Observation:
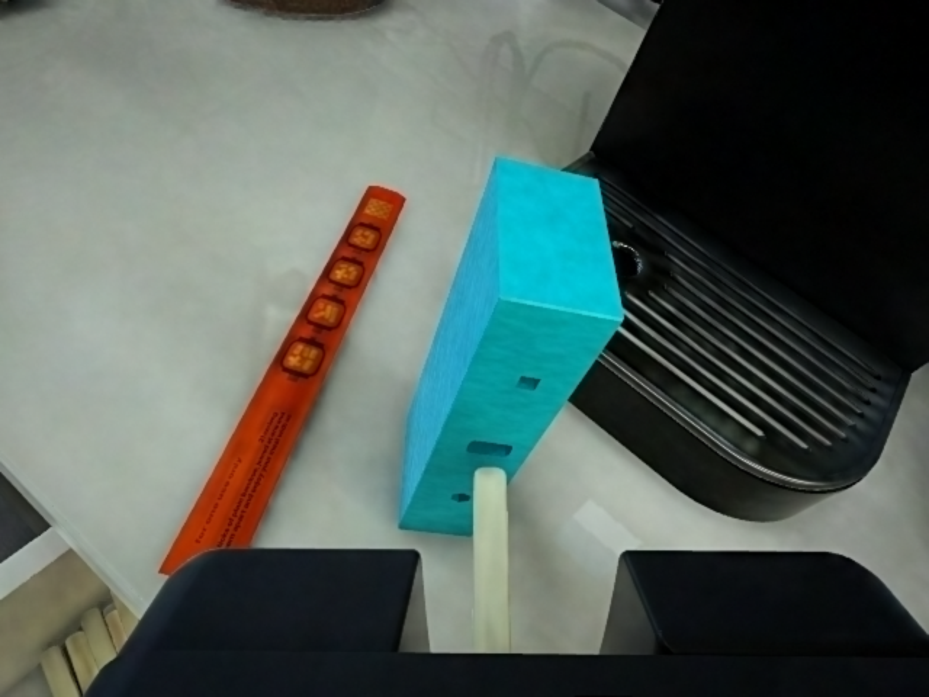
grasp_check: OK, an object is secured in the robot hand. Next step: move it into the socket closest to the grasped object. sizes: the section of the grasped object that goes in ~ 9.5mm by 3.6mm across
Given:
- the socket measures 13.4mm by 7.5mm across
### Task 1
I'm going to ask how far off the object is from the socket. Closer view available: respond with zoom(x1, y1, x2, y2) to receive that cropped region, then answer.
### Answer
zoom(420, 420, 590, 590)
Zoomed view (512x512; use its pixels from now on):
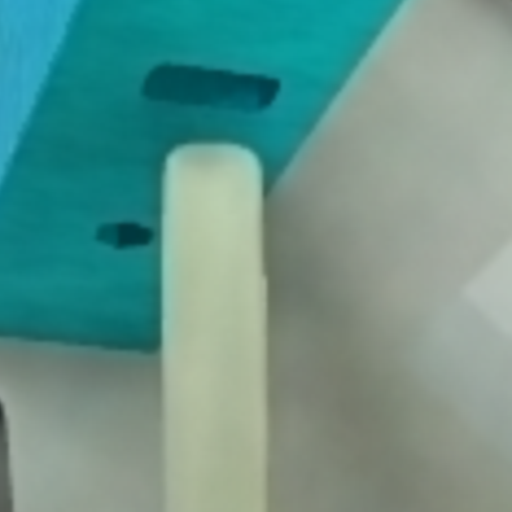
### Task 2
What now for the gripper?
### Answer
Turn the object 14° clockwise, as seen from its tail end. Then slide it straight in.
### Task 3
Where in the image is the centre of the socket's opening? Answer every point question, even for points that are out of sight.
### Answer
[210, 88]
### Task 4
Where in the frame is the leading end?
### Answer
[212, 147]
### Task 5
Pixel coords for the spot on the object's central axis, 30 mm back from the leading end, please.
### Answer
[216, 463]
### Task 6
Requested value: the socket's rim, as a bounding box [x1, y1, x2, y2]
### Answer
[141, 64, 279, 111]
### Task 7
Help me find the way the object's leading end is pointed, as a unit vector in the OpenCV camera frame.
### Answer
[0.01, -0.80, 0.59]
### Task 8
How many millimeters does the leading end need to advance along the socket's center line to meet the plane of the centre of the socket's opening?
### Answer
6.7 mm
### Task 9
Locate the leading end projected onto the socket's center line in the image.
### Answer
[211, 149]
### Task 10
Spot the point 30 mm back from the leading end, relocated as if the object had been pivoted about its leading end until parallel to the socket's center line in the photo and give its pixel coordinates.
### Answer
[215, 460]
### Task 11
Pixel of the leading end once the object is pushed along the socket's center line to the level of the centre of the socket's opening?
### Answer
[211, 86]
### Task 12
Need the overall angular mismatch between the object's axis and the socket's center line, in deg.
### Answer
1°
